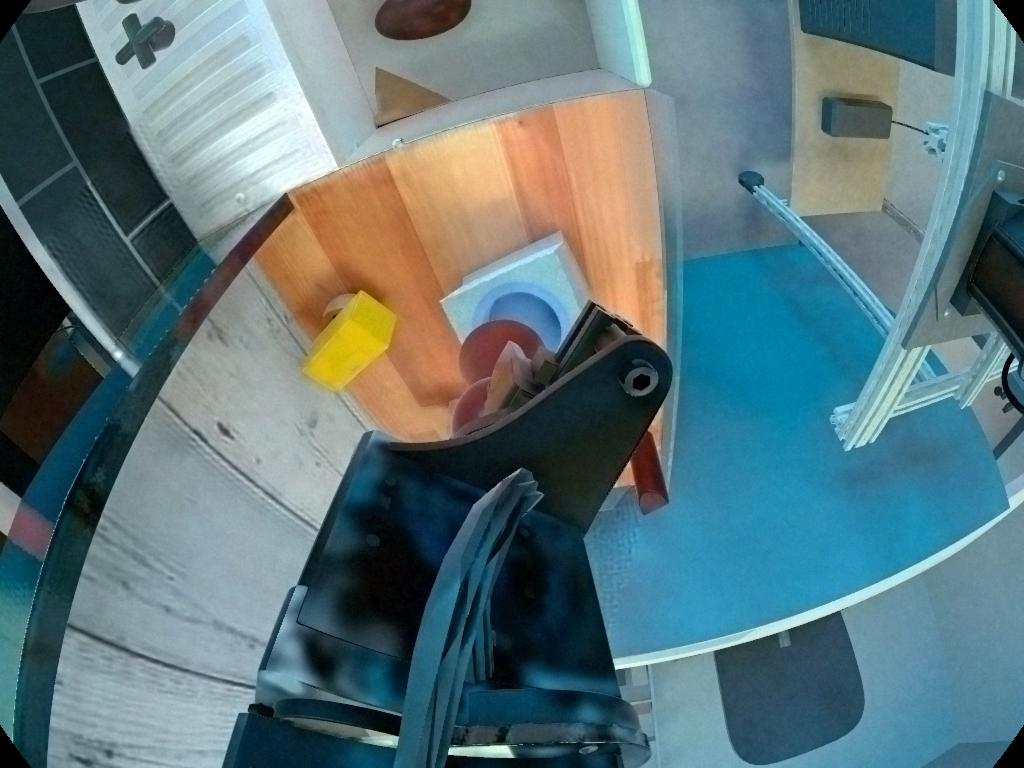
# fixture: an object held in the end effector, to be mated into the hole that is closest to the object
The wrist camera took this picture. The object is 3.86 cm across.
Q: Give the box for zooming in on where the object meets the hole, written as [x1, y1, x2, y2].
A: [420, 270, 580, 430]
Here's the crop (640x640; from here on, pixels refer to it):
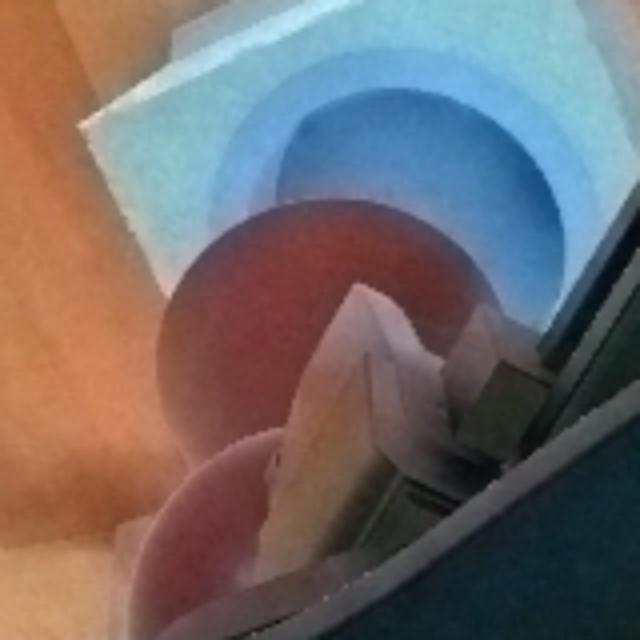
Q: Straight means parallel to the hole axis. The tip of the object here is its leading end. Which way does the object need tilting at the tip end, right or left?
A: Right
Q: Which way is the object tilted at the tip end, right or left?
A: Left
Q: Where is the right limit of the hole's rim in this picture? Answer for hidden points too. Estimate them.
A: (565, 260)
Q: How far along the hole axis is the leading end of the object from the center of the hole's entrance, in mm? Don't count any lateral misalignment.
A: 34.7 mm
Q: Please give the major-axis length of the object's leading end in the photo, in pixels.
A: 356 px
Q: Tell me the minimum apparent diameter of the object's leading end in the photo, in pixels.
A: 330 px
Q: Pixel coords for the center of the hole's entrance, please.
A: (403, 246)
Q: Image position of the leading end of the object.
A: (334, 366)
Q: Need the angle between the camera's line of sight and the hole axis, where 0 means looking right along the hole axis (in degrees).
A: 23 degrees
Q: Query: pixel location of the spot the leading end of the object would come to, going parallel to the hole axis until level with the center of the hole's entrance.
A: (404, 260)
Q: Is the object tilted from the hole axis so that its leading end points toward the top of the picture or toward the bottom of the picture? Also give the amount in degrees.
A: Down, 3 degrees
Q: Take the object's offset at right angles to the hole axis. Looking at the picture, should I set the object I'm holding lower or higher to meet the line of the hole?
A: higher
